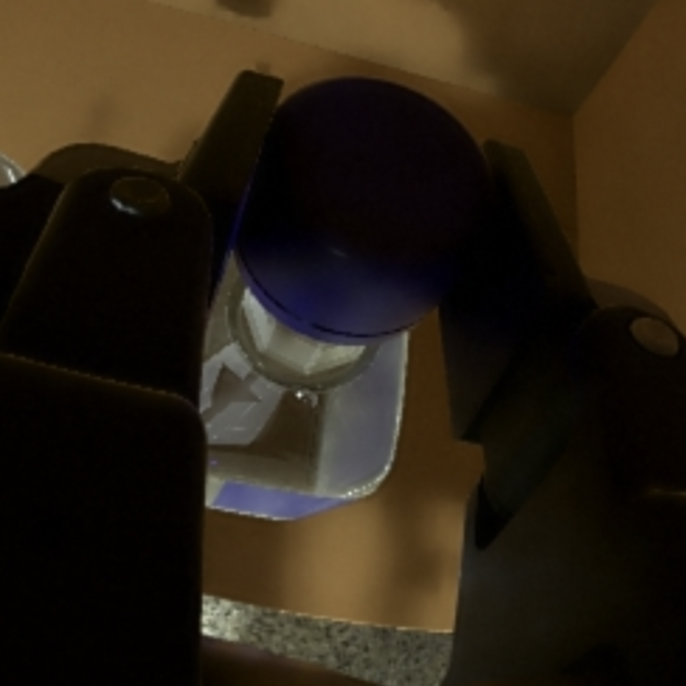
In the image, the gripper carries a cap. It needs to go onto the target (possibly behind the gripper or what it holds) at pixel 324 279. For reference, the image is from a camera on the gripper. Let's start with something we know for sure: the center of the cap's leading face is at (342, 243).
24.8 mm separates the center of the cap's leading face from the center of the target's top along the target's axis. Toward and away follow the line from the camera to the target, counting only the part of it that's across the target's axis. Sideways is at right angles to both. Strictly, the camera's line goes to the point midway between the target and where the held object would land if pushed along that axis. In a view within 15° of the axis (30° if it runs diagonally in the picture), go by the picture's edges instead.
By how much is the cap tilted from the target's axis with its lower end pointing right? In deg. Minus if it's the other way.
-1

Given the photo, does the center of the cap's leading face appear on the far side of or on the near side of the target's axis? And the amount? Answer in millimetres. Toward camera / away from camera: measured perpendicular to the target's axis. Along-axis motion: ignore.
5.6 mm to the near side

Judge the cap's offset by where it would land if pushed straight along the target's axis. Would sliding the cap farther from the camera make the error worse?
No

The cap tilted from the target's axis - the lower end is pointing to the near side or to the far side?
Near side
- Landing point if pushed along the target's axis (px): (311, 305)
